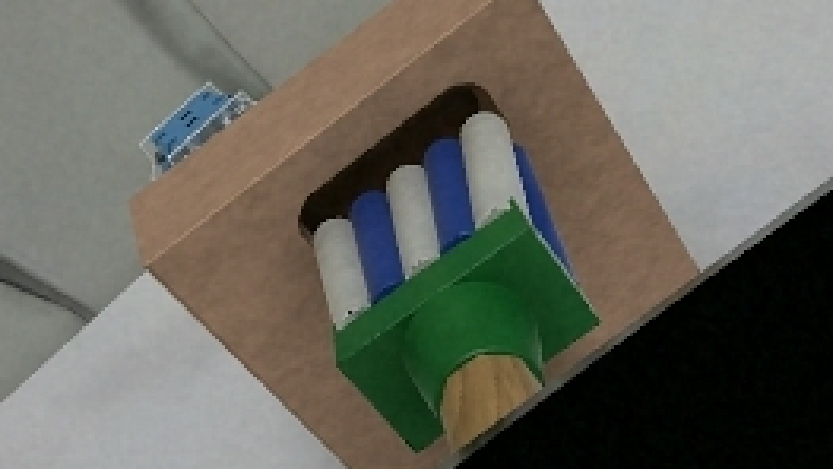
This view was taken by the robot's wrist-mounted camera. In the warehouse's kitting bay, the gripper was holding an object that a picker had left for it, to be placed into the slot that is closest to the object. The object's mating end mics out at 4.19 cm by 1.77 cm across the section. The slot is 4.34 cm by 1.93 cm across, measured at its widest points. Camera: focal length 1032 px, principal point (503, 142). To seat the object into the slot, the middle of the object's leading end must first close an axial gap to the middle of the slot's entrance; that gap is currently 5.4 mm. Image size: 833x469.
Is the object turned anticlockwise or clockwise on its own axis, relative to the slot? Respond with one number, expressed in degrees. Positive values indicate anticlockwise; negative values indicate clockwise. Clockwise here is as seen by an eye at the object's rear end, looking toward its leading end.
1
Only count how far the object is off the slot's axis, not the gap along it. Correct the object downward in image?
No
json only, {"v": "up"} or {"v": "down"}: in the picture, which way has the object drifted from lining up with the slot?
{"v": "down"}
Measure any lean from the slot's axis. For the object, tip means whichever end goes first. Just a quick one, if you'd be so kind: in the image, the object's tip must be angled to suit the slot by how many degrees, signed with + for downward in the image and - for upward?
-2°
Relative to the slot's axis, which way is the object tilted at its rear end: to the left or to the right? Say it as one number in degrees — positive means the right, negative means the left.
-12
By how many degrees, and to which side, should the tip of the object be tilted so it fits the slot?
12° to the left
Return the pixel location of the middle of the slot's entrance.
(407, 177)
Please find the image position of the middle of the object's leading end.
(421, 199)
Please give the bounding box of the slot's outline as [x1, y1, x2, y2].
[299, 83, 509, 269]
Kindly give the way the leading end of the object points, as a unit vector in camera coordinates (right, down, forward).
[-0.20, -0.32, 0.93]
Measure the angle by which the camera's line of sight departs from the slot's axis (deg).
29°
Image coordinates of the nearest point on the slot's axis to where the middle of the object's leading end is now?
(416, 188)
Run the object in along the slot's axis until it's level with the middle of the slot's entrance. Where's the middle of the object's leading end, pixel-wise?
(411, 189)
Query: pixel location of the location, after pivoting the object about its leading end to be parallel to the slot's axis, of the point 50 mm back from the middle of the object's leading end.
(535, 333)
